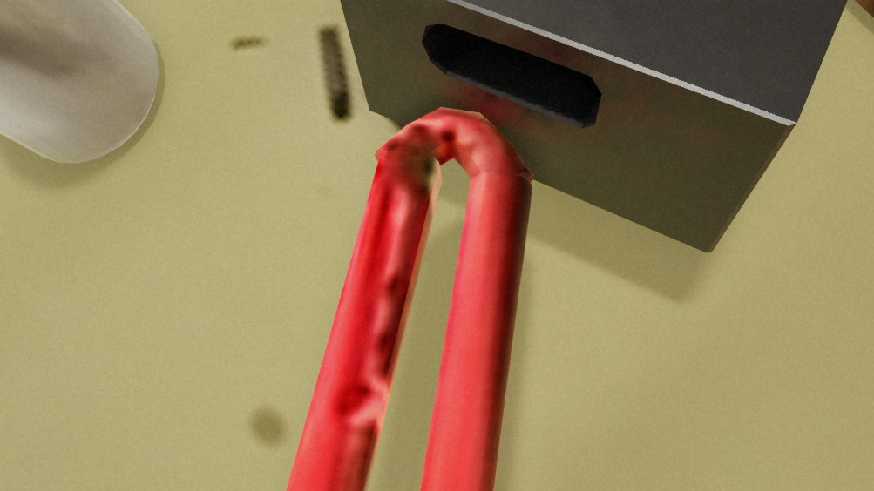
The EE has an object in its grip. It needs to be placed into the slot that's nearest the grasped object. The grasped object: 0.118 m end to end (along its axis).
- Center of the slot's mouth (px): x=507, y=73
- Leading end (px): x=462, y=113
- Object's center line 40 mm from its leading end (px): x=403, y=395
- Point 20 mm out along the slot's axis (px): x=429, y=200
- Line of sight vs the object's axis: 58 degrees
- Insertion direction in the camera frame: [0.47, -0.81, 0.34]
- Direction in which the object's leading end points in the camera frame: [0.19, -0.92, 0.36]
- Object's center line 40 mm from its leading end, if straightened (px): x=308, y=360
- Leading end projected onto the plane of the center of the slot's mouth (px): x=465, y=108
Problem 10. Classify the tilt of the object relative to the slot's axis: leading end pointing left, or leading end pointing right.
Left
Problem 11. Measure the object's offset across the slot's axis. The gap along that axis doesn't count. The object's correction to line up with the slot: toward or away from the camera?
Toward
